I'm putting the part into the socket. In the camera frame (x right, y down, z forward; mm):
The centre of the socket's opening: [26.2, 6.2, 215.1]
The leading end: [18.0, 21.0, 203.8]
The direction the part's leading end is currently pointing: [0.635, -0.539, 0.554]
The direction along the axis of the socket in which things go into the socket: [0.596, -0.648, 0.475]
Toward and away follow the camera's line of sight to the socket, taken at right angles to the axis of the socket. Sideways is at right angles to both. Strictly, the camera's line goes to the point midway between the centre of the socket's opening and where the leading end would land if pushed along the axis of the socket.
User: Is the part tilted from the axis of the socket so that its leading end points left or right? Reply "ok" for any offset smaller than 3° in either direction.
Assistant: right
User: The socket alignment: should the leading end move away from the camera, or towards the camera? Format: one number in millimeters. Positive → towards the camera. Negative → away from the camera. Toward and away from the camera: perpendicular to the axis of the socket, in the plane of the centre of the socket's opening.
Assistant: -2
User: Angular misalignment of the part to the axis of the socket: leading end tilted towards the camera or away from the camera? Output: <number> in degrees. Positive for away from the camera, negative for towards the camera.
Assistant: 6.3
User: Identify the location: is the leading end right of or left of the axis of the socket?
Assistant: right
